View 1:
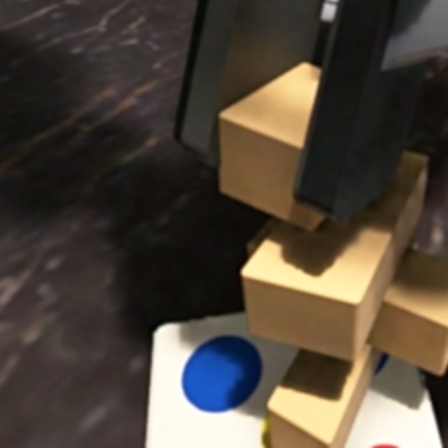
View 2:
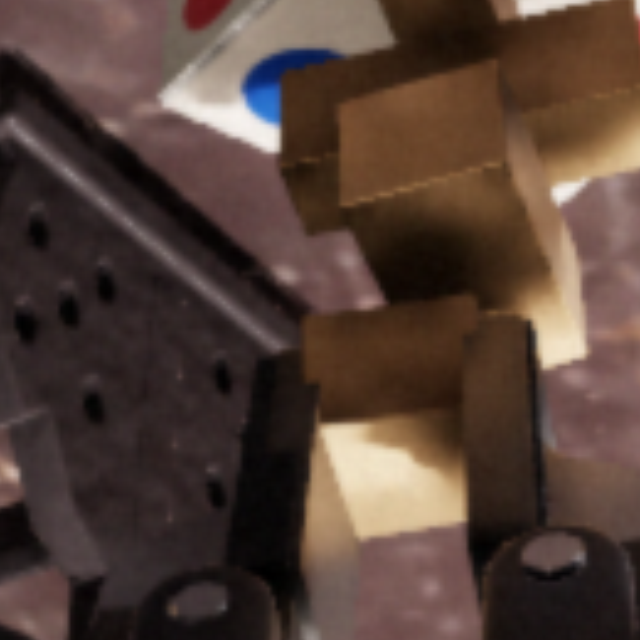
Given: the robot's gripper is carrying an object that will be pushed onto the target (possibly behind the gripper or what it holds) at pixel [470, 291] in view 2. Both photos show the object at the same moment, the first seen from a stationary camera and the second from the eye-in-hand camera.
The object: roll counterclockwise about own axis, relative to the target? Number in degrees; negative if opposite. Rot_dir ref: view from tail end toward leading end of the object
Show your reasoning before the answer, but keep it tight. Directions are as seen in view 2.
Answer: Across its leading end, its midline runs from (326, 374) to (491, 344)
Matched to the target, that would run from (327, 378) to (489, 340)
So it's rolled about 4° clockwise
So: -4
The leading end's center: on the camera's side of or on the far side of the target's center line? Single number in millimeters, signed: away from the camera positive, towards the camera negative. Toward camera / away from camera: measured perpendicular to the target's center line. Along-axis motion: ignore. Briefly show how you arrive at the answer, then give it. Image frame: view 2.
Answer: View 2: leading end at (408, 359), target at (470, 291)
View 1: leading end at (303, 175), target at (349, 205)
Let g be the gap along the axis, d the offset away from view 2's camera, and s the offset to the right in view 2
s ≈ -6.7 mm
In view 2 it looks 6.7 mm out along the axis: 0.79 g + 0.61 d + 0.01 s = 6.7
In view 1 it looks 4.8 mm out along the axis: 0.7 g - 0.56 d - 0.44 s = 4.8
Solving: g = 5.7 mm, d = 3.8 mm
So: 3.8
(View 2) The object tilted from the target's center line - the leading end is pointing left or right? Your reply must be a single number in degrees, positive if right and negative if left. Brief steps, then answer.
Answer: Leading end at (408, 359)
10 mm back along its center line: (412, 435)
If it were straight, that would be at (410, 439)
The difference has a component of 1.8 px right
At about 9.99 px/mm, that's 1.8 / 9.99 = 0.2 mm
Its tail end leans asin(0.2 / 10) = 1° that way, so its leading end points left
So: -1
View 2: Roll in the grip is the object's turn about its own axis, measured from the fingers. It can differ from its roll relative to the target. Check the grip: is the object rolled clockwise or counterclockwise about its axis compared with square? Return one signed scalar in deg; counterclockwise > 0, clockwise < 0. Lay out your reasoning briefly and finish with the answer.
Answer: Across its leading end, its midline runs from (326, 374) to (491, 344)
Square in the fingers, that would run from (325, 371) to (492, 347)
So it's rolled about 3° counterclockwise
So: 3
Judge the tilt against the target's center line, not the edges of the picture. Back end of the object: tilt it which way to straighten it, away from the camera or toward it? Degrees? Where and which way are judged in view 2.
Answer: Away from the camera, 4°
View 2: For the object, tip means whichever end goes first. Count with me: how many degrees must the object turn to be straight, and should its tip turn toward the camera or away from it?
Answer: 4 degrees, toward the camera.
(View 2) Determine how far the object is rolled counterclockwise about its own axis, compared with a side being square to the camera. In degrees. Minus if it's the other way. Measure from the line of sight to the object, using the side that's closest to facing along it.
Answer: 11
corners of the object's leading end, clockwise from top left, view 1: (218, 192), (292, 128), (377, 160), (316, 236)
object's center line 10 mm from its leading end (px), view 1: (306, 125)
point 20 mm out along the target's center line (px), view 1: (352, 109)
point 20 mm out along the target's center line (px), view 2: (479, 451)
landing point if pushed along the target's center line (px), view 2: (406, 316)
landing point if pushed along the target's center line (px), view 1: (304, 200)
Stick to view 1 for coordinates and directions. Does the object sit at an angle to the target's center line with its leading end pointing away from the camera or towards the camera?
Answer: towards
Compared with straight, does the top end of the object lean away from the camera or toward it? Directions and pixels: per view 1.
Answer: away
